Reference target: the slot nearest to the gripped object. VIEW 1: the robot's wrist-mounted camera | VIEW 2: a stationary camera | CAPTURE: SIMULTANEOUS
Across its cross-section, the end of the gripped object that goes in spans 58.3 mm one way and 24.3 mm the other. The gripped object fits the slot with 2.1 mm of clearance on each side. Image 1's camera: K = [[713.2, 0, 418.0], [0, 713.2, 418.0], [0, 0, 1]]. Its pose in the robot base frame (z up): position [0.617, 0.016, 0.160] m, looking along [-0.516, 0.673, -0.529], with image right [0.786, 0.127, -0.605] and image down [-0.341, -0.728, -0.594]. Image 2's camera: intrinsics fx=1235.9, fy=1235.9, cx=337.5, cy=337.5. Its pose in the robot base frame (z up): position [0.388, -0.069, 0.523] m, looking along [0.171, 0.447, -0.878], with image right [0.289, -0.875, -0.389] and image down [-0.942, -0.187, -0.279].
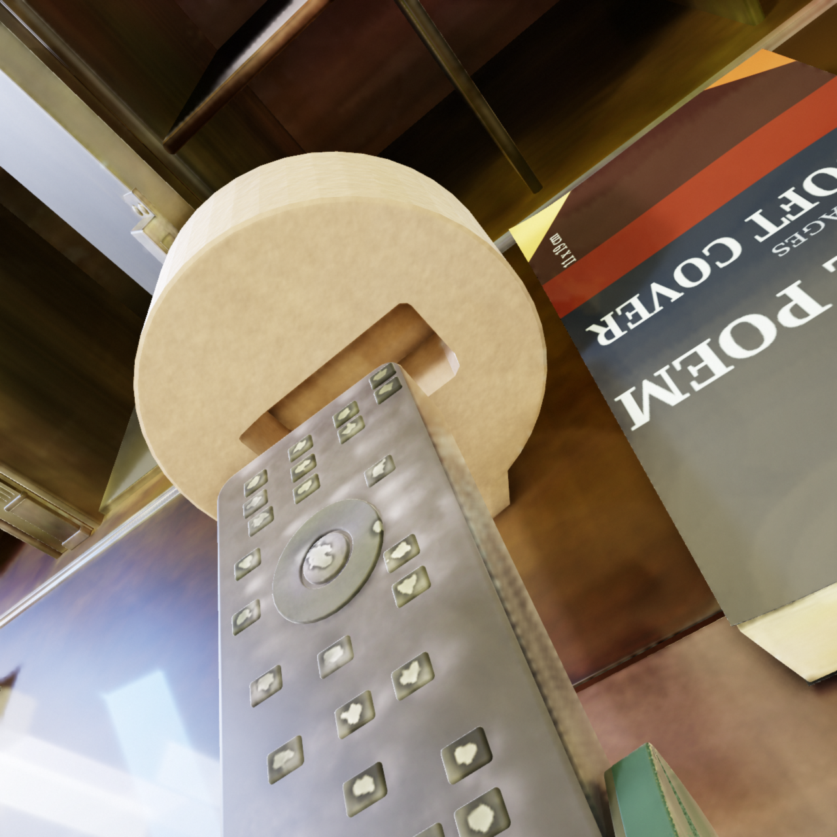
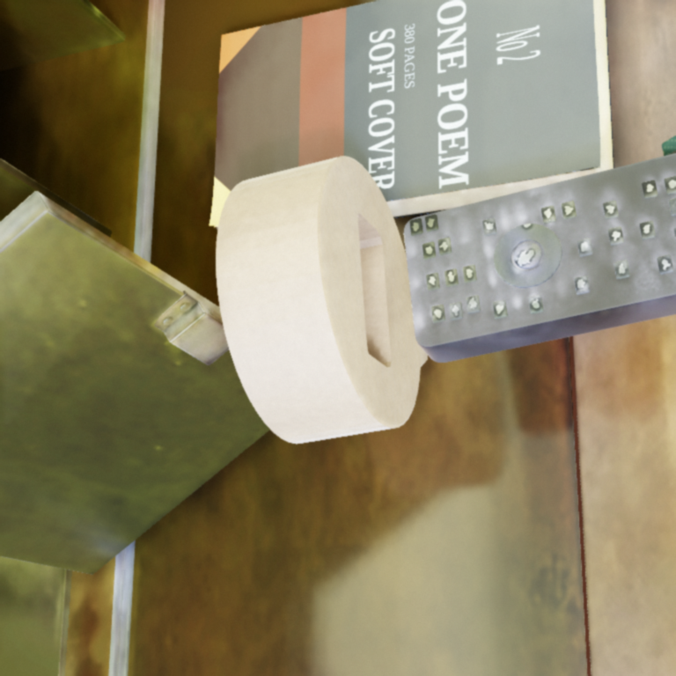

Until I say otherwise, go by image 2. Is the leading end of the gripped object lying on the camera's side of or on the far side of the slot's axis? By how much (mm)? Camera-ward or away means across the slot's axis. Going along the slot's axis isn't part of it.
Camera's side, 6.1 mm
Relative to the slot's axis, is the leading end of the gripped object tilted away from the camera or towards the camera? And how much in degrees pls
Towards, 3 degrees
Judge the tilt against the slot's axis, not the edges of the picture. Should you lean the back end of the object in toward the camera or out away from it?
toward
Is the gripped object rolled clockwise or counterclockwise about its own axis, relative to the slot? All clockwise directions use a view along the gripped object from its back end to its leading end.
Clockwise
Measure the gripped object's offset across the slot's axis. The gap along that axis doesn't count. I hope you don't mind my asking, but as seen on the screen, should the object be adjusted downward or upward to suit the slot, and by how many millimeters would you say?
Upward, 4.4 mm
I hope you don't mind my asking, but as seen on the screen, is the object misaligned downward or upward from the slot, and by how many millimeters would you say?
Downward, 4.4 mm
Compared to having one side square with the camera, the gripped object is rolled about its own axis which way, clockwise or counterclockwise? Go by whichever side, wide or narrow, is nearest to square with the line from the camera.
Clockwise
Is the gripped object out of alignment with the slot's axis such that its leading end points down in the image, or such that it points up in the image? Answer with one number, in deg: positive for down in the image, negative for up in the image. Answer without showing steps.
1
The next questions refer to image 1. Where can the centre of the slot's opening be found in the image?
[351, 401]
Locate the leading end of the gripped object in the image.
[329, 446]
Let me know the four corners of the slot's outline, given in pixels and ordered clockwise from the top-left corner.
[234, 436], [405, 298], [466, 367], [304, 491]
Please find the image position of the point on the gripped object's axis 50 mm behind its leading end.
[362, 589]
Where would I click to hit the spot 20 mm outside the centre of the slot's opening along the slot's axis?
[358, 442]
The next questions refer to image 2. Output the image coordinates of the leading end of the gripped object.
[416, 293]
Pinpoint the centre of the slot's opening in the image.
[374, 291]
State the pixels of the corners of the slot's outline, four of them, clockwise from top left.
[357, 211], [381, 235], [392, 370], [367, 352]
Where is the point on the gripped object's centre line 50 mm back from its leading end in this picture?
[536, 266]
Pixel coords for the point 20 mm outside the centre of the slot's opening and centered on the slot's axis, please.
[419, 282]
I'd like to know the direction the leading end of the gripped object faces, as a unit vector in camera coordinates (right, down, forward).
[-0.93, 0.21, 0.30]
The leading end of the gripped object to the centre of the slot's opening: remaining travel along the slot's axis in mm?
19.5 mm
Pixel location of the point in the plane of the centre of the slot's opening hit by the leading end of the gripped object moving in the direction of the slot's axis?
[372, 302]
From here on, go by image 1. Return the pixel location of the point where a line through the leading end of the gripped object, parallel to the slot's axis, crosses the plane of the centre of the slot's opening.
[324, 406]
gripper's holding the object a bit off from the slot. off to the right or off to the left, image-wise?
to the left
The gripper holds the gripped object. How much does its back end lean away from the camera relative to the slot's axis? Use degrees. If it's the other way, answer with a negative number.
1
